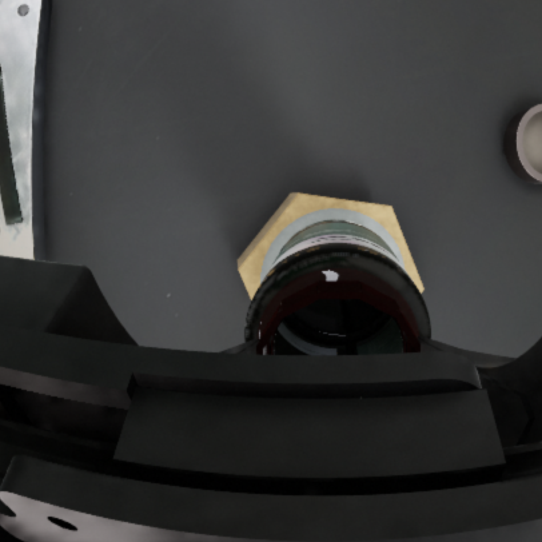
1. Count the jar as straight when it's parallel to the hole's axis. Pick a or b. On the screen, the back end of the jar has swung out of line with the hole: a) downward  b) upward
a
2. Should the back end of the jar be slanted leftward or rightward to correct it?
It should be slanted rightward.
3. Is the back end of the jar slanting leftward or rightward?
It slants leftward.
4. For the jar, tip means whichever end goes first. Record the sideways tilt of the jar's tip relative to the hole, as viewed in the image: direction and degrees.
Right, 11°
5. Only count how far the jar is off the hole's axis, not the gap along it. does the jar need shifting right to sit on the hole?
yes
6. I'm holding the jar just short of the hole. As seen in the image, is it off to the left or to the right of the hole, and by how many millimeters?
To the left, 3.7 mm
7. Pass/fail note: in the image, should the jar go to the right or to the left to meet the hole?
To the right
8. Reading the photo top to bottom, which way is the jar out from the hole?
Toward the top
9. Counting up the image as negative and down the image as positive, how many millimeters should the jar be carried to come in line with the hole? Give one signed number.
+3.6 mm
